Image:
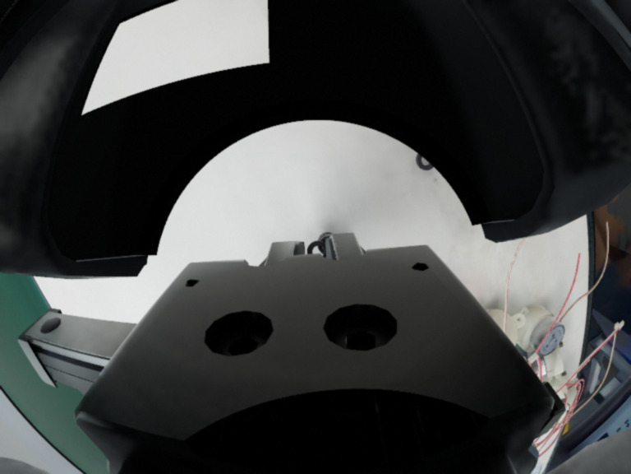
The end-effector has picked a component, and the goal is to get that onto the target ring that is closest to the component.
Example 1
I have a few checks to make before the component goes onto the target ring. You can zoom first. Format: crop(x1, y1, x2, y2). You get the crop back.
crop(270, 200, 370, 300)
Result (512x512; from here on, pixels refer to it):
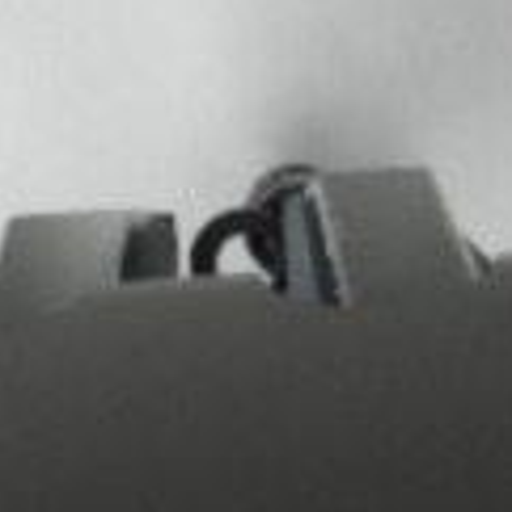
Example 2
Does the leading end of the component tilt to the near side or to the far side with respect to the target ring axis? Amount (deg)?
Hard to tell from this view: probably between 9° to the far side and 38° to the far side. I'd look again from closer, or from another side.
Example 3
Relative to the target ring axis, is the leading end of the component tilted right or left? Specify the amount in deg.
Hard to tell from this view: probably between 25° left and 4° right. A closer look or another angle would help.
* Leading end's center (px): (247, 263)
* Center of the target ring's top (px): (304, 237)
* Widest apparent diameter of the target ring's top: 112 px
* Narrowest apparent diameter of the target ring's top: 104 px
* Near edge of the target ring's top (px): (300, 183)
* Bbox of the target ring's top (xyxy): [248, 184, 359, 288]
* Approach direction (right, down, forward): [0.00, -0.29, 0.96]
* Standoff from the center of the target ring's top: 3.2 mm
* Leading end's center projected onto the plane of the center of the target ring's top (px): (247, 250)
